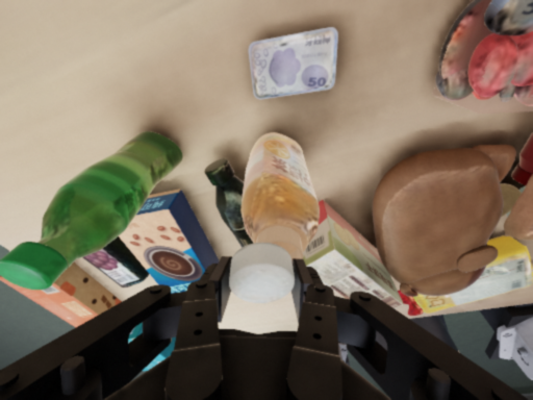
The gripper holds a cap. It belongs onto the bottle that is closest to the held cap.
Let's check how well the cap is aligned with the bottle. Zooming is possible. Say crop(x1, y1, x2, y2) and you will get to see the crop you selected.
crop(200, 190, 330, 320)
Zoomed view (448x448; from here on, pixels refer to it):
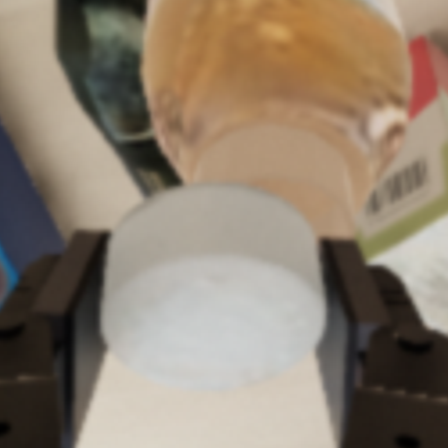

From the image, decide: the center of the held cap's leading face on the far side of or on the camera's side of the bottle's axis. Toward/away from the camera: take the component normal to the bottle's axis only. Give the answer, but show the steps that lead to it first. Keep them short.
Leading end at (211, 252), bottle at (272, 233)
Gap along the axis ≈ 8.7 mm
Pushed straight on, it lands at (214, 216)
Its miss has a component of 14.1 px towards the camera
Scale that way ≈ 3.44 px/mm
Offset = 14.1 / 3.44 = 4.1 mm
So: Camera's side

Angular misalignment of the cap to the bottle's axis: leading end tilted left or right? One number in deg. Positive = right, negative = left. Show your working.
Leading end at (211, 252)
10 mm back along its center line: (213, 297)
If it were straight, that would be at (208, 297)
The difference has a component of 4.8 px right
At about 5.65 px/mm, that's 4.8 / 5.65 = 0.8 mm
Its tail end leans asin(0.8 / 10) = 5° that way, so its leading end points left
So: -5

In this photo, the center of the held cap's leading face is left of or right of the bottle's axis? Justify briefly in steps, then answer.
Leading end at (211, 252), bottle at (272, 233)
Gap along the axis ≈ 8.7 mm
Pushed straight on, it lands at (214, 216)
Its miss has a component of 58.1 px left
Scale that way ≈ 5.07 px/mm
Offset = 58.1 / 5.07 = 11.5 mm
So: Left
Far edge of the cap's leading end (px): (211, 315)
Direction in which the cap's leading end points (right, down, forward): [-0.04, -0.59, 0.81]
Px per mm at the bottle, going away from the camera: 3.4
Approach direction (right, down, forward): [0.04, -0.58, 0.81]
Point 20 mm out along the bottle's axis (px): (272, 320)
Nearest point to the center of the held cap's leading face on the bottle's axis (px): (272, 269)
